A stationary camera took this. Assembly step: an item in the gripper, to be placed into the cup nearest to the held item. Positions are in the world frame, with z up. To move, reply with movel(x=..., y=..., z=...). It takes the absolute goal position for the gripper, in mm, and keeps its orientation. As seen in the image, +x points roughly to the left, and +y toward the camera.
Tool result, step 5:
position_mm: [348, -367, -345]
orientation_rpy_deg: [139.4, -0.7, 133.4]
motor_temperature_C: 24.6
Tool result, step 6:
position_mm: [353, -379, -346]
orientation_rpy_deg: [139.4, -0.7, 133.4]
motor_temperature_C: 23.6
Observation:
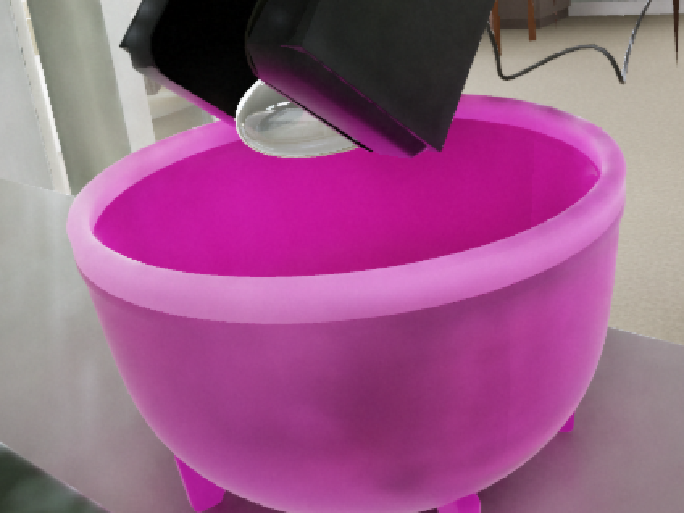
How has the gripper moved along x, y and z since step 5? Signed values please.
[5, -12, -1]
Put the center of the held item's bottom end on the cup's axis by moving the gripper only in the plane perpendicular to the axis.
movel(x=352, y=-379, z=-346)
